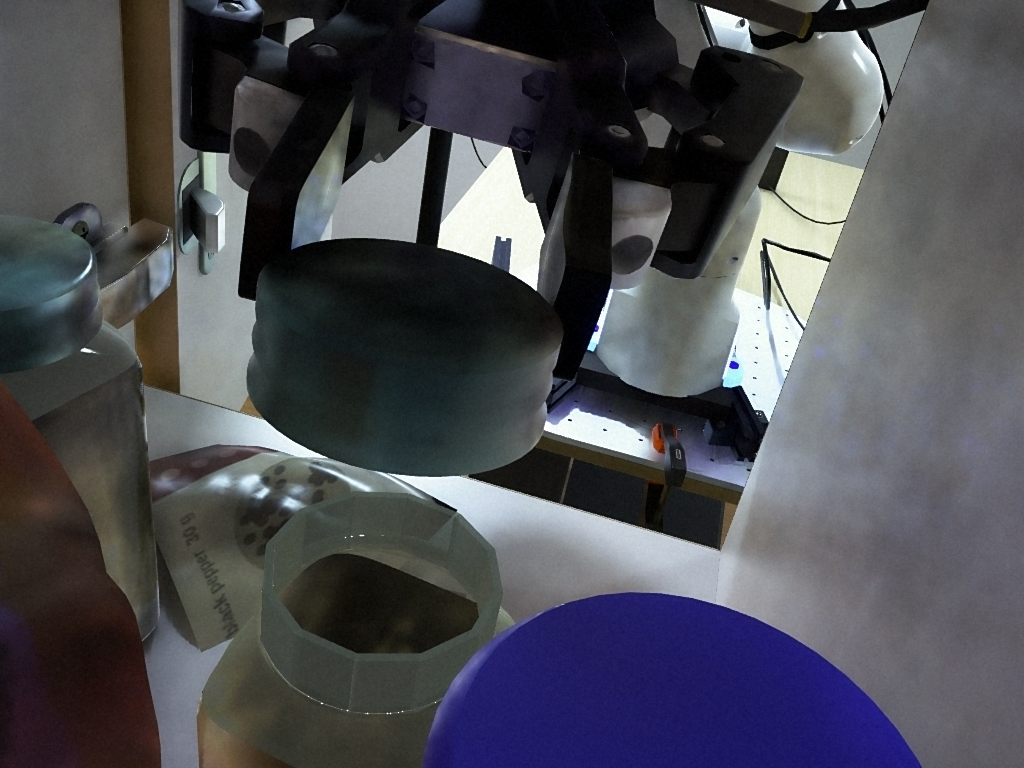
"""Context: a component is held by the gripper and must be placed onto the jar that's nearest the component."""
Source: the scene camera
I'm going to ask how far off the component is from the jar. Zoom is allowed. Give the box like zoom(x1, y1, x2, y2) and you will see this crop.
zoom(0, 168, 600, 768)
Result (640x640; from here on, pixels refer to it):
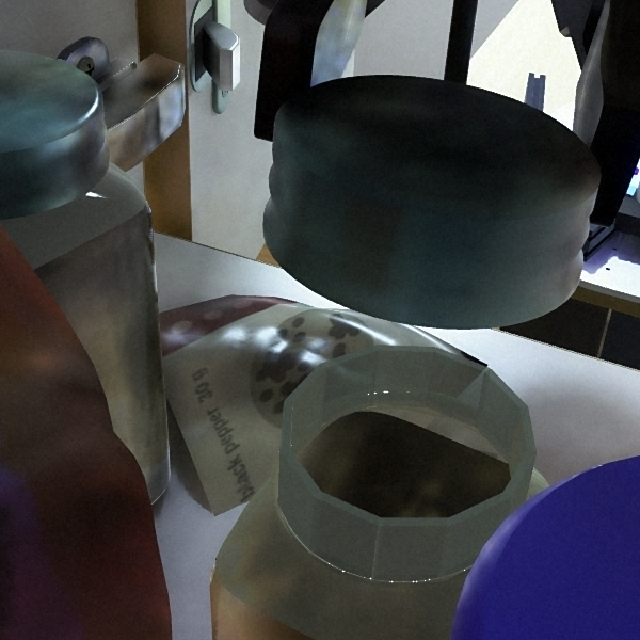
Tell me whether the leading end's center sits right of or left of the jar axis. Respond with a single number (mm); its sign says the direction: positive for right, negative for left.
-1.1
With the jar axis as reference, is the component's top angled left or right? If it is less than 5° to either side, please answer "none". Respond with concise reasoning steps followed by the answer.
Leading end at (426, 240)
10 mm back along its center line: (438, 176)
If it were straight, that would be at (434, 179)
The difference has a component of 3.2 px right
At about 7.48 px/mm, that's 3.2 / 7.48 = 0.4 mm
Its top leans asin(0.4 / 10) = 2° that way, so its leading end points left
Final answer: none
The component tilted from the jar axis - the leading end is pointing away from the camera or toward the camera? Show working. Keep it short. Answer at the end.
Leading end at (426, 240)
10 mm back along its center line: (438, 176)
If it were straight, that would be at (434, 179)
The difference has a component of 4.2 px away from the camera
At about 3.84 px/mm, that's 4.2 / 3.84 = 1.1 mm
Its top leans asin(1.1 / 10) = 6° that way, so its leading end points toward the camera
Final answer: Toward
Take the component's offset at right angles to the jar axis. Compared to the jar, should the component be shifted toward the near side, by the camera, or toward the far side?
Toward the near side, 4.0 mm.
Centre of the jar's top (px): (410, 427)
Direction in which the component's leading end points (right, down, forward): [-0.20, 0.87, 0.44]
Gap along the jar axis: 31.9 mm
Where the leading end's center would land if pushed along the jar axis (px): (405, 408)
